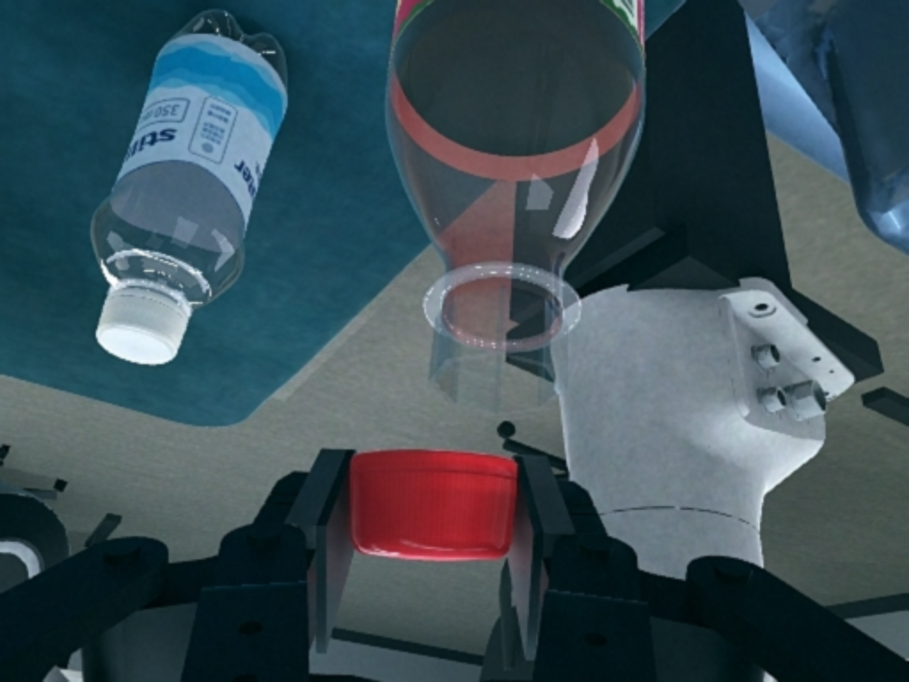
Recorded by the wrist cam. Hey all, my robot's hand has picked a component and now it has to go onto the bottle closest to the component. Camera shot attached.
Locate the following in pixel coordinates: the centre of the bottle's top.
(497, 386)

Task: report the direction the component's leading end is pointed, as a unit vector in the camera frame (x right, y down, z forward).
[0.03, -0.96, 0.27]

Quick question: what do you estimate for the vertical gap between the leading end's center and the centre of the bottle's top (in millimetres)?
12.7 mm

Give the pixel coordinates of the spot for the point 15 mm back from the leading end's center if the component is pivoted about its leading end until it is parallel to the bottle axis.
(426, 537)

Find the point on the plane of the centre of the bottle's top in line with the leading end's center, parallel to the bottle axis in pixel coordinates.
(440, 401)

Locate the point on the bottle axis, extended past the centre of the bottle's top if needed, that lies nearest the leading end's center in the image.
(494, 447)

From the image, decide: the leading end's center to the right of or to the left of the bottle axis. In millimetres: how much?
Left, 11.0 mm

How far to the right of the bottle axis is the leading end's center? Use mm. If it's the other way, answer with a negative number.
-11.0

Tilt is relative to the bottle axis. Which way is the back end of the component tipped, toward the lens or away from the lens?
Away from the lens

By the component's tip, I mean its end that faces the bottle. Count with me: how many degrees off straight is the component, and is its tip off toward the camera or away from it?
15 degrees, toward the camera.

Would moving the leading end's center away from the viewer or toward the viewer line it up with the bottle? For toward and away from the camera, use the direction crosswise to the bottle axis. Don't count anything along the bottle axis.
Toward

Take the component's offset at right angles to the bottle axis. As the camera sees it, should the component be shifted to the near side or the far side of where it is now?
the near side

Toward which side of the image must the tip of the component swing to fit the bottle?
Right

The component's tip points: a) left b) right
a
